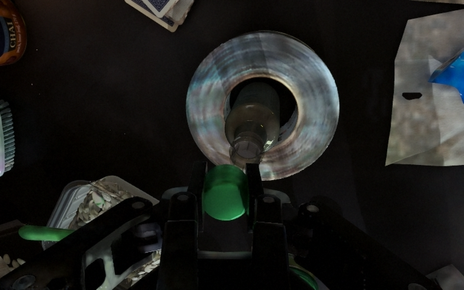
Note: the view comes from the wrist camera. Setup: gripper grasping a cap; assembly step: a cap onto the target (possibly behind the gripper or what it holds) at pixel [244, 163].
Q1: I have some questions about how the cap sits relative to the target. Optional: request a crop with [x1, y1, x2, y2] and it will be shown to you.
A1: [170, 120, 270, 220]
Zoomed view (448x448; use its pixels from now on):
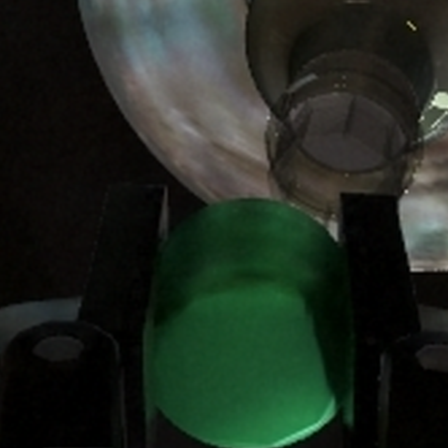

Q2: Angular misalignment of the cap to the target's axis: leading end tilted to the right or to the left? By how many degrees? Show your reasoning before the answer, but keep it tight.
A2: Leading end at x=250, y=283
10 mm back along its center line: x=250, y=327
If it were straight, that would be at x=238, y=324
The difference has a component of 12.4 px to the right
At about 8.21 px/mm, that's 12.4 / 8.21 = 1.5 mm
Its tail end leans asin(1.5 / 10) = 9° that way, so its leading end points to the left
Final answer: left, 9°

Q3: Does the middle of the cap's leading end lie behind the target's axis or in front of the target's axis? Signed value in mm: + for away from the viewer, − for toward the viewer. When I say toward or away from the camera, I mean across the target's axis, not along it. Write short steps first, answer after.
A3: Leading end at x=250, y=283, target at x=332, y=193
Gap along the axis ≈ 34.0 mm
Pushed straight on, it lands at x=285, y=170
Its miss has a component of 9.0 px toward the viewer
Scale that way ≈ 5.98 px/mm
Offset = 9.0 / 5.98 = 1.5 mm
Final answer: -1.5
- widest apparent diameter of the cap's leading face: 196 px
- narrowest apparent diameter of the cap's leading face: 168 px
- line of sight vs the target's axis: 27°
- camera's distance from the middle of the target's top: 21.1 cm
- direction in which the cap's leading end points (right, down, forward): [-0.01, -0.42, 0.91]
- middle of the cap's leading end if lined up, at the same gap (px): x=306, y=309
